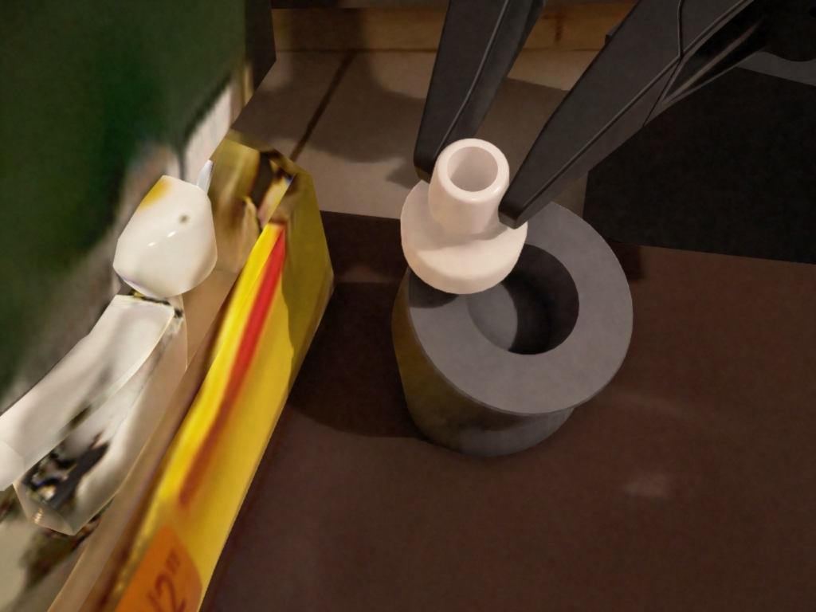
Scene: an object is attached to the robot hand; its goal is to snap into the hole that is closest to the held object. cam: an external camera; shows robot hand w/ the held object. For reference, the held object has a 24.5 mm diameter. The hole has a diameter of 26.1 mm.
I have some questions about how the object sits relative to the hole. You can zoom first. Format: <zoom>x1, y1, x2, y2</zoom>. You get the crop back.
<zoom>160, 0, 650, 490</zoom>
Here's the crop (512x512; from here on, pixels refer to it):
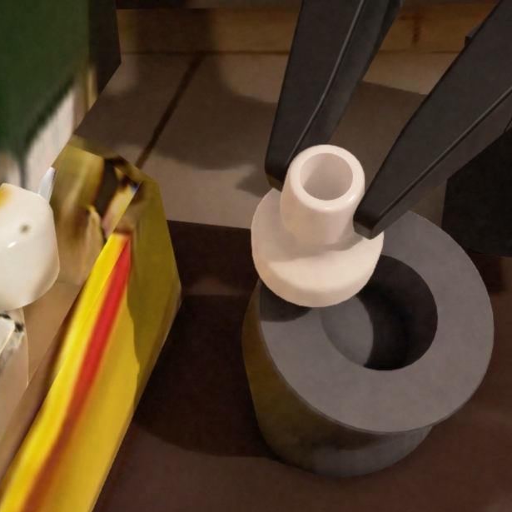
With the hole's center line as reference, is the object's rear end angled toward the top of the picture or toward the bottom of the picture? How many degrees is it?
1.1 degrees down
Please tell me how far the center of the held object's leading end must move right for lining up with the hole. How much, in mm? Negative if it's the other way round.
16.1
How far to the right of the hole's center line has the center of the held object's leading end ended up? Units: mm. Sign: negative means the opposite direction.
-16.1
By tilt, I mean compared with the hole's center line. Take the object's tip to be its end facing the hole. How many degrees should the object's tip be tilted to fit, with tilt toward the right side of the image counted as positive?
-9.6°
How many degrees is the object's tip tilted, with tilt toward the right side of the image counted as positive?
9.6°
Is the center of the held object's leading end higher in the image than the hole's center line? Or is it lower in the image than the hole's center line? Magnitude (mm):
8.4 mm higher
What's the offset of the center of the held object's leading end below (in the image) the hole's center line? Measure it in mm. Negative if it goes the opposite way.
-8.4
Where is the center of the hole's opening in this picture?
[378, 310]
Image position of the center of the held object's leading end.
[314, 249]
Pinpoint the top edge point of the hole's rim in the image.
[375, 253]
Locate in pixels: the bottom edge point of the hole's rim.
[382, 370]
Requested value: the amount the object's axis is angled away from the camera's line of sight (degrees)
23.9
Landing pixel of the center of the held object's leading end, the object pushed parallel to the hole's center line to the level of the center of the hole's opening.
[303, 269]
